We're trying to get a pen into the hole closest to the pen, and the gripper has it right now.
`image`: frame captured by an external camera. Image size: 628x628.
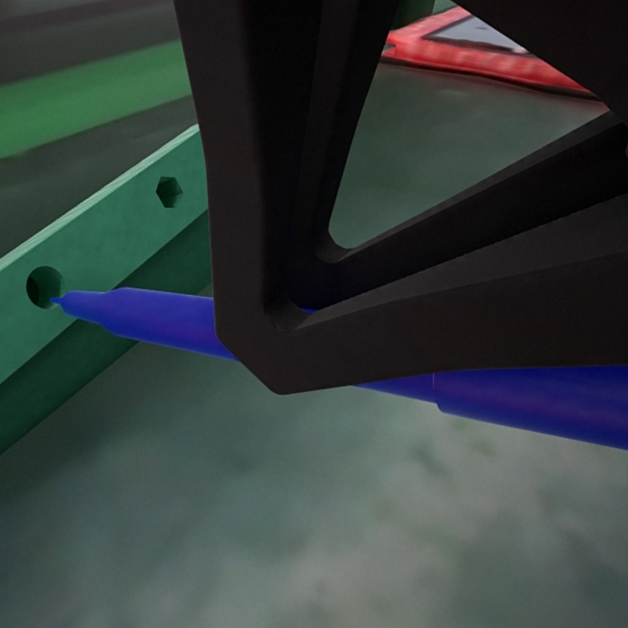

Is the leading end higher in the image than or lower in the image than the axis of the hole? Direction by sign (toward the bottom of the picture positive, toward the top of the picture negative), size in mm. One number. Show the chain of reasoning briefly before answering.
Leading end at (51, 299), hole at (46, 287)
Gap along the axis ≈ 3.6 mm
Pushed straight in, it lands at (44, 301)
Its miss has a component of 12.9 px toward the bottom of the picture
Scale that way ≈ 4.03 px/mm
Offset = 12.9 / 4.03 = 3.2 mm
So: +3.2

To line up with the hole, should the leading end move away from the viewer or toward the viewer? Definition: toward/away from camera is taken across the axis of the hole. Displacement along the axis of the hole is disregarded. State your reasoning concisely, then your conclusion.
Leading end at (51, 299), hole at (46, 287)
Gap along the axis ≈ 3.6 mm
Pushed straight in, it lands at (44, 301)
Its miss has a component of 4.8 px toward the viewer
Scale that way ≈ 3.66 px/mm
Offset = 4.8 / 3.66 = 1.3 mm
So: away

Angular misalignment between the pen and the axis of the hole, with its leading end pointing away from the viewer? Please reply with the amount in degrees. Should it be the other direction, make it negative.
-5

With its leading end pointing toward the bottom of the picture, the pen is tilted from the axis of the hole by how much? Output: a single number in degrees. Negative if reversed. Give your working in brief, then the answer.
Leading end at (51, 299)
50 mm back along its center line: (205, 325)
If it were straight, that would be at (183, 275)
The difference has a component of 55.0 px toward the bottom of the picture
At about 5.56 px/mm, that's 55.0 / 5.56 = 9.9 mm
Its rear end leans asin(9.9 / 50) = 11° that way, so its leading end points toward the top of the picture
So: -11
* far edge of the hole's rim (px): (65, 283)
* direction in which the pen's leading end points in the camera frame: [-0.71, -0.09, 0.70]
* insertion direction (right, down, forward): [-0.62, 0.09, 0.78]
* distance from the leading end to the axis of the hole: 3.5 mm
